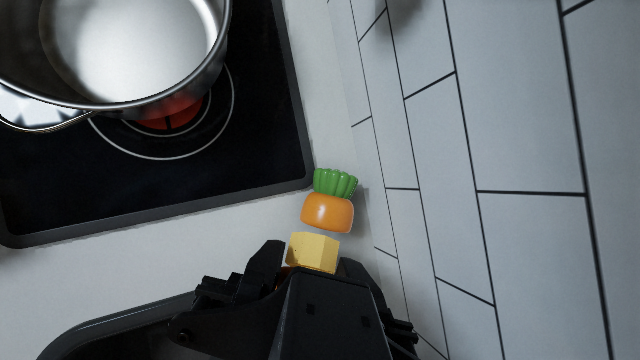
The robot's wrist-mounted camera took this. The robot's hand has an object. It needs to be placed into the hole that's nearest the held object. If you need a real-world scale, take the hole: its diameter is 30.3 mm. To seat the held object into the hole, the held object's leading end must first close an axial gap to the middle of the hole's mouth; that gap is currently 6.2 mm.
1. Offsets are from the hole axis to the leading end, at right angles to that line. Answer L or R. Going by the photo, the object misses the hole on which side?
L
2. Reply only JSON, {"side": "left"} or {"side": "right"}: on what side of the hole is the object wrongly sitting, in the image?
{"side": "left"}
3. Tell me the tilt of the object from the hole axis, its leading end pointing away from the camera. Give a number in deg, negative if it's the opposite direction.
+21
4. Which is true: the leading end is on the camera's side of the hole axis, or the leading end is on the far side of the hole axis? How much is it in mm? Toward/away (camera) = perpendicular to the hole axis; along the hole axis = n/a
Hard to tell from this view: somewhere between 33 mm to the camera's side and 7 mm to the camera's side. A closer look or another angle would help.
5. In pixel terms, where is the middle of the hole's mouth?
(324, 226)
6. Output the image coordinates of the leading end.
(315, 239)
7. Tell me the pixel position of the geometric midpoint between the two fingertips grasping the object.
(309, 270)
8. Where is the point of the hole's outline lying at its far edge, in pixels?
(324, 224)
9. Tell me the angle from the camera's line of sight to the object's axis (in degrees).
78°
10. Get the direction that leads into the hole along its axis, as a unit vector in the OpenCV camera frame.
[0.23, -0.97, 0.06]
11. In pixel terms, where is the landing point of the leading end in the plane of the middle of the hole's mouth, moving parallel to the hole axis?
(318, 229)
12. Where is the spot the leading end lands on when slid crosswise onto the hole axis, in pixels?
(322, 235)
